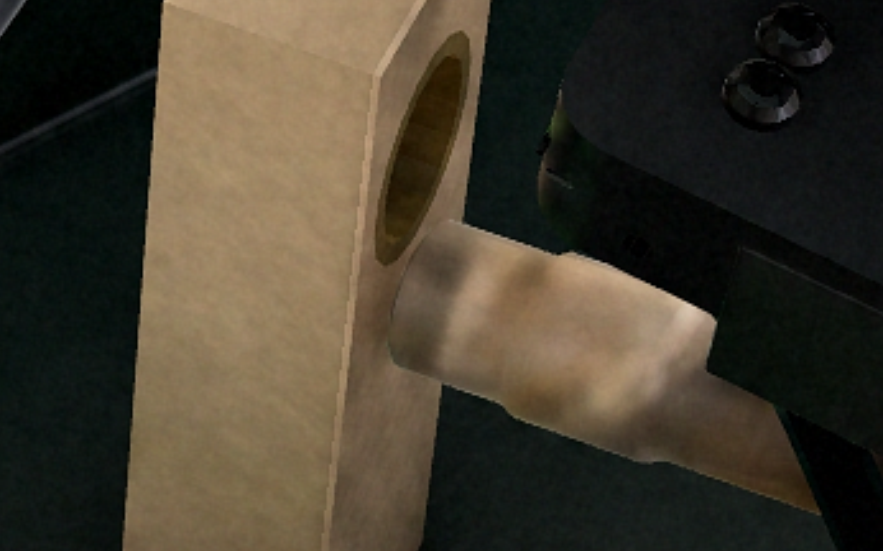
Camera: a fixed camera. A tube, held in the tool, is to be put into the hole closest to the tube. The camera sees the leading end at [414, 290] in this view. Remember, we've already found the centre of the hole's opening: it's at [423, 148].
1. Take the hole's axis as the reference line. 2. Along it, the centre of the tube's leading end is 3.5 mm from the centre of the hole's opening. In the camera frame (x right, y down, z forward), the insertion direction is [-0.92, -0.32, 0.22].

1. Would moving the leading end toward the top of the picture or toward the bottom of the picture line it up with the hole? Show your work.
Leading end at [414, 290], hole at [423, 148]
Gap along the axis ≈ 3.5 mm
Pushed straight in, it lands at [378, 277]
Its miss has a component of 136.4 px toward the bottom of the picture
Scale that way ≈ 11.03 px/mm
Offset = 136.4 / 11.03 = 12.4 mm
Answer: Up
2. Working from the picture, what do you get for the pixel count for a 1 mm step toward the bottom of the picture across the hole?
11.0
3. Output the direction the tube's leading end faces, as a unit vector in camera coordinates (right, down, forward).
[-0.92, -0.32, 0.24]
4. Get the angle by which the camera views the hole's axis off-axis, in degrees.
78°
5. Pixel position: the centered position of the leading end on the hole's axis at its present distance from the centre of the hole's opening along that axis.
[459, 161]
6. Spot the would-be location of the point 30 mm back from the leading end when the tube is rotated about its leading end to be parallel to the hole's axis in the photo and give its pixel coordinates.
[724, 400]
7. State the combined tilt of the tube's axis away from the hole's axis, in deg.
1°
